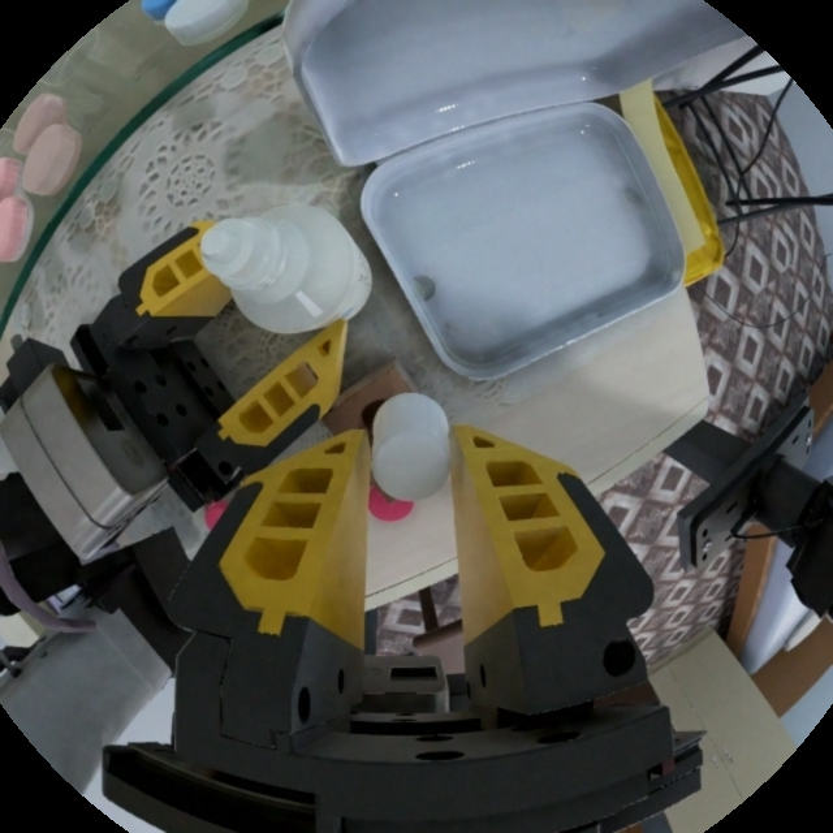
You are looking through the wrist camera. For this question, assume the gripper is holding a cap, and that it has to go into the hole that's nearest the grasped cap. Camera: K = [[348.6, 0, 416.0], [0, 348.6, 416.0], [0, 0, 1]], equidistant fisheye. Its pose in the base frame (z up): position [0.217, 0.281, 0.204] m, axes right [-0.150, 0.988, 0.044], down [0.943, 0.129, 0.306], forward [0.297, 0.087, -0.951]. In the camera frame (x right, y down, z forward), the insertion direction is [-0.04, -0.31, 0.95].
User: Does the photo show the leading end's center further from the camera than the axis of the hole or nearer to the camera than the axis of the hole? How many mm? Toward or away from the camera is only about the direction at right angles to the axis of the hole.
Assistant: nearer, 13.8 mm
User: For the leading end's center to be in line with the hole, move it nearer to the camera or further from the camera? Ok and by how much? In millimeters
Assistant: further, 13.8 mm
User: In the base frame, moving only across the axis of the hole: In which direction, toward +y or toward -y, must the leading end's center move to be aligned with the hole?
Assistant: -y
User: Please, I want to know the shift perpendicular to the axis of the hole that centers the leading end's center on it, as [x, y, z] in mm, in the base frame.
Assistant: [14.6, -8.3, 0.0]
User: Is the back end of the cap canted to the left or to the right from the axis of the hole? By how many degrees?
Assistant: left, 1.4°
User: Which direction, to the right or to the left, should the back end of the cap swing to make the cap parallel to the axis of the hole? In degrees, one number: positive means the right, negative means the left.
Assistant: 1.4
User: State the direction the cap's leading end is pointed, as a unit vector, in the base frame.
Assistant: [0.01, 0.03, -1.00]
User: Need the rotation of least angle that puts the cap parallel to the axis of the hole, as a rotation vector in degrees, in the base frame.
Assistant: [-1, 1, 0]
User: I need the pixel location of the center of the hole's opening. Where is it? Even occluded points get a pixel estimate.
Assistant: (385,426)
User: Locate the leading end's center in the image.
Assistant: (410,429)
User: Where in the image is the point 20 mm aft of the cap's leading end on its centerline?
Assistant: (410,452)
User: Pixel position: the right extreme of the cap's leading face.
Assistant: (447,430)
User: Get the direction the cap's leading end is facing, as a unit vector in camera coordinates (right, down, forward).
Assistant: [-0.02, -0.29, 0.96]
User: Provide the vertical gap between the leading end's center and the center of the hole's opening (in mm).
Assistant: 41.2 mm
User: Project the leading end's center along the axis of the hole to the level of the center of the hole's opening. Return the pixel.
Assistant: (408,397)
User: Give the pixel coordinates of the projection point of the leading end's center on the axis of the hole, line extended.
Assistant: (380,465)
